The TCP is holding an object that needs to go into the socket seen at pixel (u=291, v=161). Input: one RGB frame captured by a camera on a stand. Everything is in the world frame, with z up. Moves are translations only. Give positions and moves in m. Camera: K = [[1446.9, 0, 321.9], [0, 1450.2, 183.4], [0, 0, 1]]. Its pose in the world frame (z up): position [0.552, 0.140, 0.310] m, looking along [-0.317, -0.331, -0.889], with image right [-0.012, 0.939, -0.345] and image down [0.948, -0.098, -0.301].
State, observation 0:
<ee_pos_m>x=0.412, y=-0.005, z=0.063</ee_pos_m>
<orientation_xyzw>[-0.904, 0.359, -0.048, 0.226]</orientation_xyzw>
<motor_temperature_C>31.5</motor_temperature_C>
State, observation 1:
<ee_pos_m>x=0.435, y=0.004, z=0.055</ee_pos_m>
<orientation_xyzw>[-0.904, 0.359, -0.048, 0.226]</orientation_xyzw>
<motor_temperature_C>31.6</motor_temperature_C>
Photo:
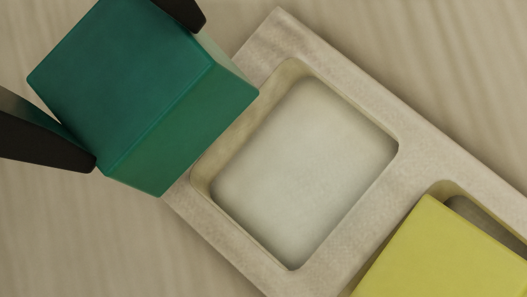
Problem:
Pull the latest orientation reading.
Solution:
[-0.904, 0.359, -0.048, 0.226]
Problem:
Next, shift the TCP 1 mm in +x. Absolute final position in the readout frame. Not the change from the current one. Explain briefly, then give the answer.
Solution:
Now at x=0.435, y=0.004, z=0.055
Move by x=0.001, y=0.000, z=0.000
x: 0.435 + 0.001 = 0.436
y: 0.004 + 0.000 = 0.004
z: 0.055 + 0.000 = 0.055
Final answer: x=0.436, y=0.004, z=0.055
